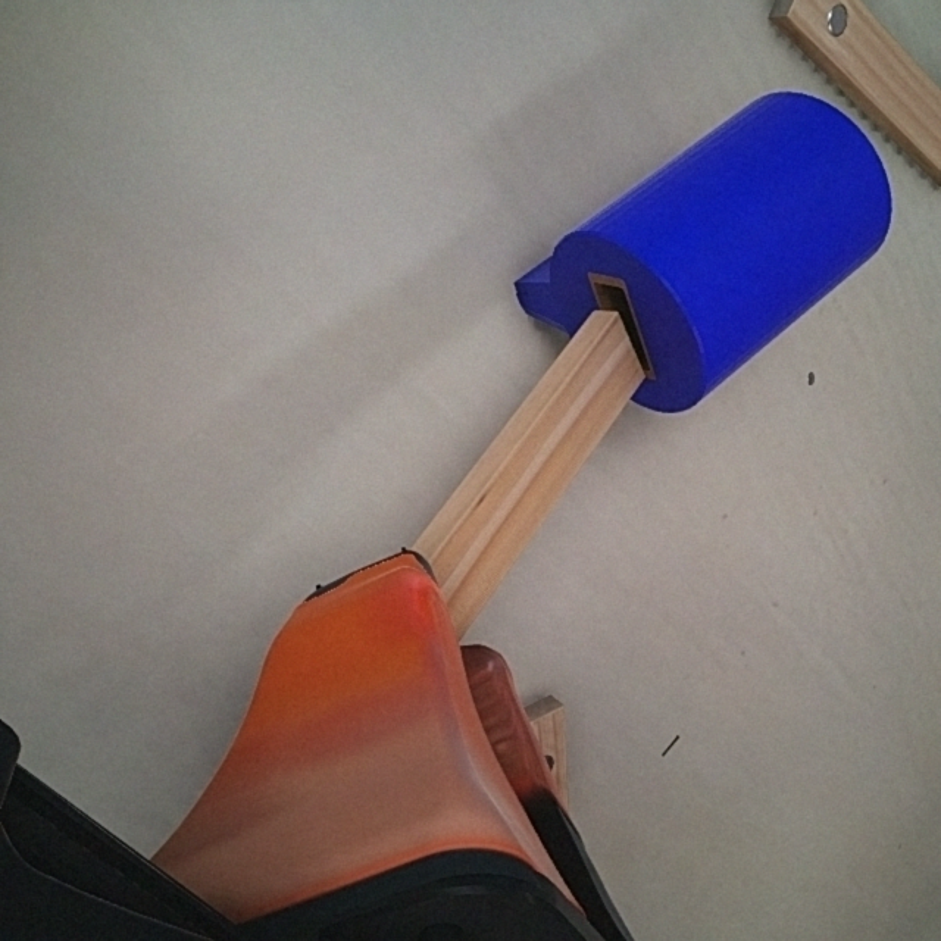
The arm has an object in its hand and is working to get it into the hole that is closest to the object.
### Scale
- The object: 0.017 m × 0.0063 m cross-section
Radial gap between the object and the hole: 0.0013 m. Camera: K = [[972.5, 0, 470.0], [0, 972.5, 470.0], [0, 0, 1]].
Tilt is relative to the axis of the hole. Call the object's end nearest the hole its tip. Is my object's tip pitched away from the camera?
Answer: Yes.

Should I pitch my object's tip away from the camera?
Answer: No.

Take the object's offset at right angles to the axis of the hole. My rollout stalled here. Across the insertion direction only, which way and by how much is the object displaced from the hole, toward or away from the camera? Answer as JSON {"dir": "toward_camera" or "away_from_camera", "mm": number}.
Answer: {"dir": "away_from_camera", "mm": 1.6}

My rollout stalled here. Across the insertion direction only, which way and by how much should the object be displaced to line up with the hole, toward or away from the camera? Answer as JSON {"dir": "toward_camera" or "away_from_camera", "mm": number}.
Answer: {"dir": "toward_camera", "mm": 1.6}

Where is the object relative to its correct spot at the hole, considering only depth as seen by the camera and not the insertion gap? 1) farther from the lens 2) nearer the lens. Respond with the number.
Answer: 1

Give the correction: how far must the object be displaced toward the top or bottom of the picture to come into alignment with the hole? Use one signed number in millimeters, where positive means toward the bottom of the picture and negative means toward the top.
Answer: -2.4 mm

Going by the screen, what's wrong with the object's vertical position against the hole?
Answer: It's low

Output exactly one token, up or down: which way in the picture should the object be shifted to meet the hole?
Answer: up

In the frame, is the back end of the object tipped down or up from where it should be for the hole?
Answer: down

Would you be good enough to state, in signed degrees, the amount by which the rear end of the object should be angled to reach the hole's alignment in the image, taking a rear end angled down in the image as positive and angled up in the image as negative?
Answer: -13°
